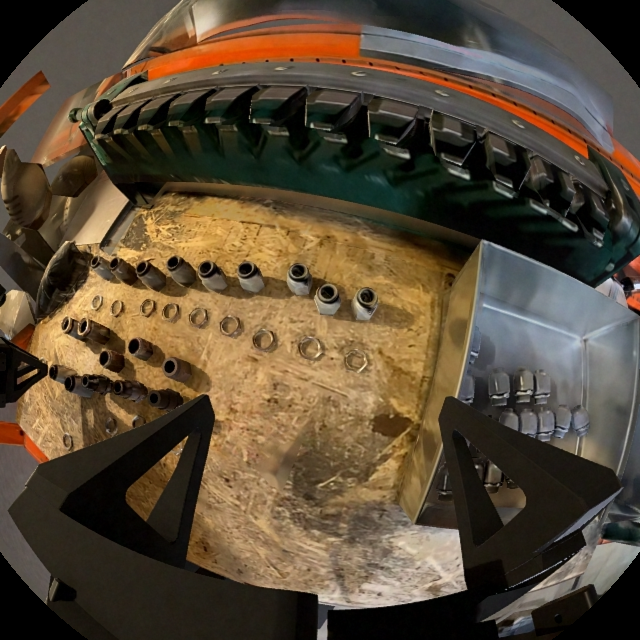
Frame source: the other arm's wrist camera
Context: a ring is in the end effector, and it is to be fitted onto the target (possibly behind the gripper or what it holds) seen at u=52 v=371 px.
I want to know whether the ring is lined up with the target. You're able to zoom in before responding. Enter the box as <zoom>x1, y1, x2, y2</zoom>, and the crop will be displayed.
<zoom>0, 330, 100, 430</zoom>
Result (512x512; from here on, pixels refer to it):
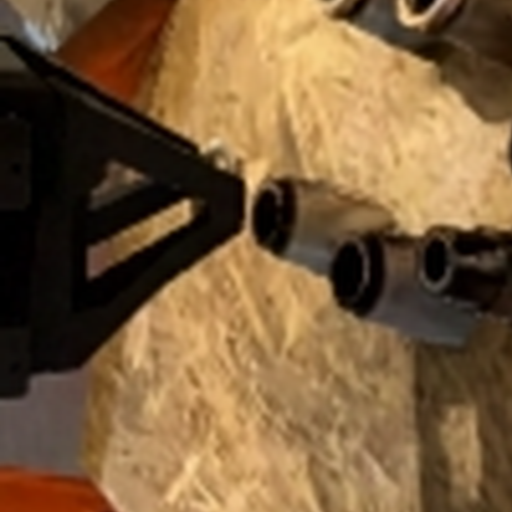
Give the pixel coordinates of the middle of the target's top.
[266, 212]
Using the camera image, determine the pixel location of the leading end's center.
[220, 192]
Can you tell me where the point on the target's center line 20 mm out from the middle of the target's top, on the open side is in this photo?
[216, 198]
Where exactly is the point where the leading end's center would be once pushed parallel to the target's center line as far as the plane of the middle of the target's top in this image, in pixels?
[268, 206]
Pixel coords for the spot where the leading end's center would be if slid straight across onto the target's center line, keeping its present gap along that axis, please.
[219, 199]
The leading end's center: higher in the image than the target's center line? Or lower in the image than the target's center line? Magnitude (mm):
higher, 2 mm
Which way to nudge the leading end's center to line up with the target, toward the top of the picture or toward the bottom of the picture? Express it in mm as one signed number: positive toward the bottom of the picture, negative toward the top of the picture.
2
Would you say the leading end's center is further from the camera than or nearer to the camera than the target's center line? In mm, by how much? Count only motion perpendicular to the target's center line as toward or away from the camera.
Hard to tell from this view: somewhere between 8 mm nearer and 5 mm further. A closer look or another angle would help.
